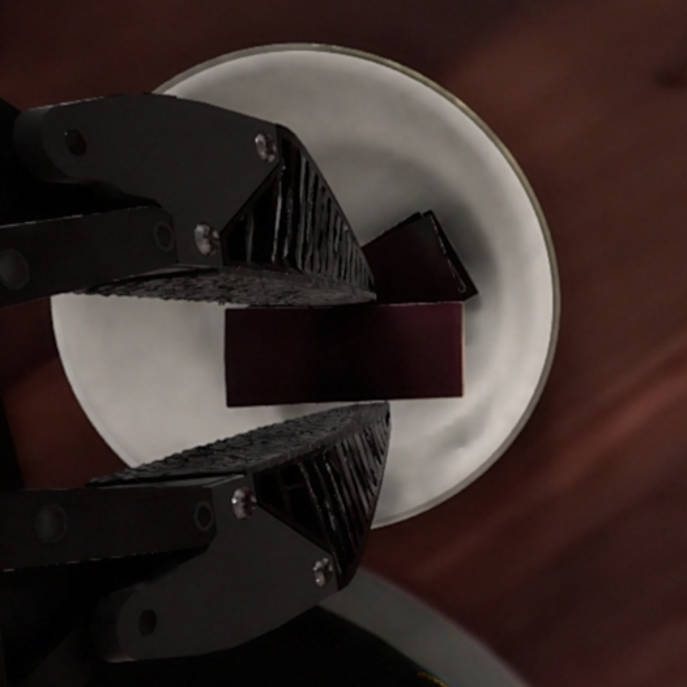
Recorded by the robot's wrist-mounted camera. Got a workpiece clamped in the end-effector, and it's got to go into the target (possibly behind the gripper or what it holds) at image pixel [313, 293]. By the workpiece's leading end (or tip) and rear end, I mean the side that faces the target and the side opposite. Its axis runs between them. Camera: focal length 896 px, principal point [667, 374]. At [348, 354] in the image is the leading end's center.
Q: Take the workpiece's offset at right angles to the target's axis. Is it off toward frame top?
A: No

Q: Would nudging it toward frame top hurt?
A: No
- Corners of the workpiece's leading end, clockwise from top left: [223, 308], [463, 301], [467, 399], [229, 407]
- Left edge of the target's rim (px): [72, 292]
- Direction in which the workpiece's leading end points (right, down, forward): [-0.11, -0.06, 0.99]
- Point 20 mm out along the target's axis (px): [286, 290]

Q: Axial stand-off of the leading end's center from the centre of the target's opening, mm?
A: Can't tell exactly when looking along the axis: about 0 to 13 mm. A side view would help.
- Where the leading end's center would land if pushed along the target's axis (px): [351, 353]
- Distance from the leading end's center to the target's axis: 15.8 mm
